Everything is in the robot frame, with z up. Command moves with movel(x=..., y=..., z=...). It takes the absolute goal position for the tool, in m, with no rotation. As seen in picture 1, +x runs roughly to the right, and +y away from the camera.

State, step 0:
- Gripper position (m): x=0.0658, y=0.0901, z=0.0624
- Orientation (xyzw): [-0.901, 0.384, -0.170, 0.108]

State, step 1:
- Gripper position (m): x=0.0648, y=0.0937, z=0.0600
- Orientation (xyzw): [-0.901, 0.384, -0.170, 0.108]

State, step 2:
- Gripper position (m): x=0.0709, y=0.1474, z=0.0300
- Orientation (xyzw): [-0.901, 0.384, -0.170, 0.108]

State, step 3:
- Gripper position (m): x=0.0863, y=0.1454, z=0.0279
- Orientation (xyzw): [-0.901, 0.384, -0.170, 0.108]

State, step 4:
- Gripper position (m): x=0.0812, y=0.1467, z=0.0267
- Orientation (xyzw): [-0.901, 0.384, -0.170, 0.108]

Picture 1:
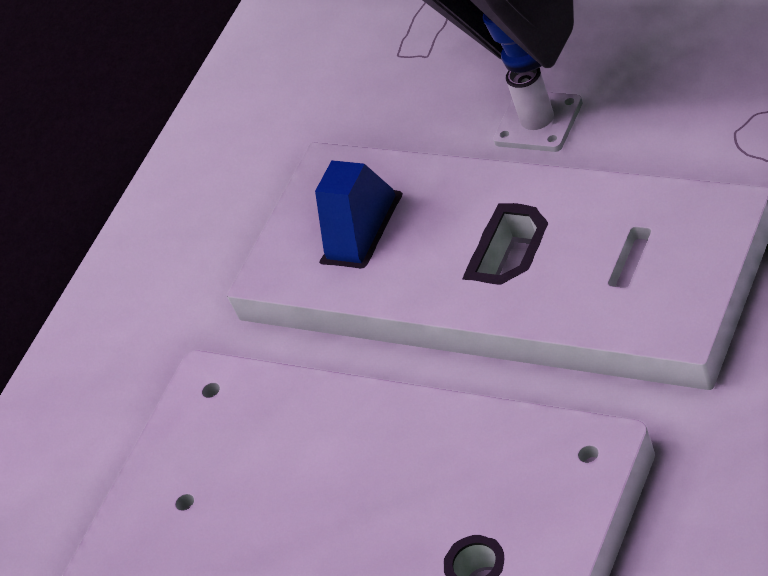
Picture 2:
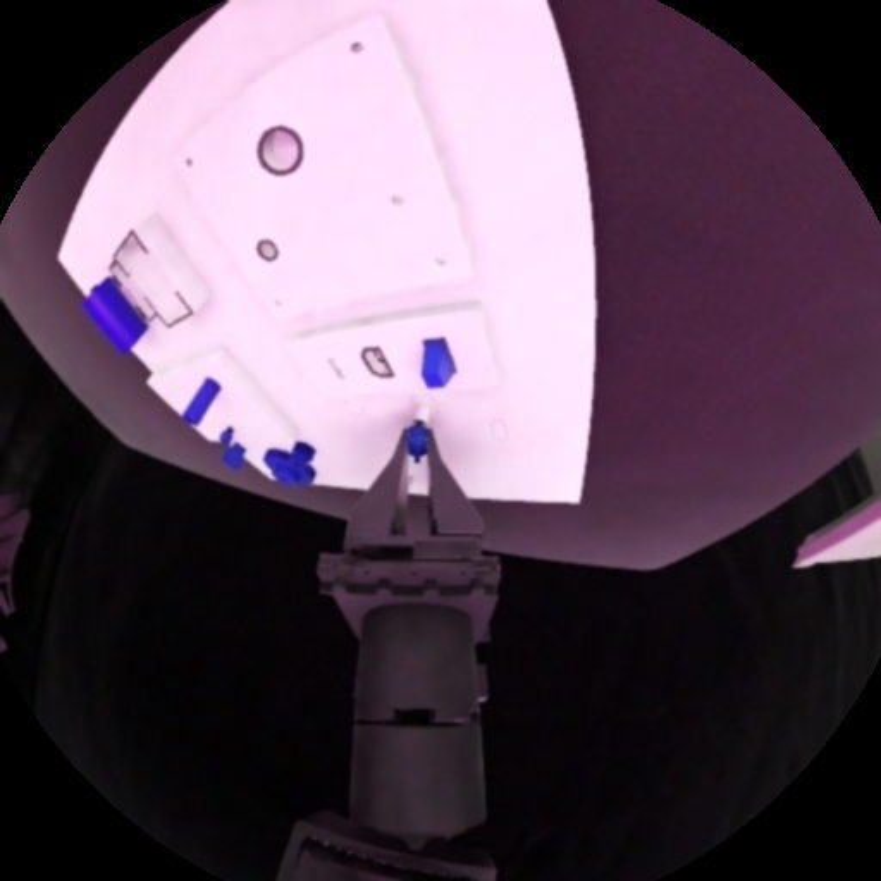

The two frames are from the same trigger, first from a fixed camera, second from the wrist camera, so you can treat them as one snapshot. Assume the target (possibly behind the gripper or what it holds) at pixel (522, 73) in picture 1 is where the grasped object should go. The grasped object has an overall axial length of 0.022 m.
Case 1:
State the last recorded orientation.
[-0.901, 0.384, -0.170, 0.108]
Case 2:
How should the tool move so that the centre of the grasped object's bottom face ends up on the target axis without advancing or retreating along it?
movel(x=0.0778, y=0.1443, z=0.0267)
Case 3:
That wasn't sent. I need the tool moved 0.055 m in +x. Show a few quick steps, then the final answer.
Now at x=0.0812, y=0.1467, z=0.0267
Move by x=0.0550, y=0.0000, z=0.0000
x: 0.0812 + 0.0550 = 0.1362
y: 0.1467 + 0.0000 = 0.1467
z: 0.0267 + 0.0000 = 0.0267
Answer: movel(x=0.1362, y=0.1467, z=0.0267)
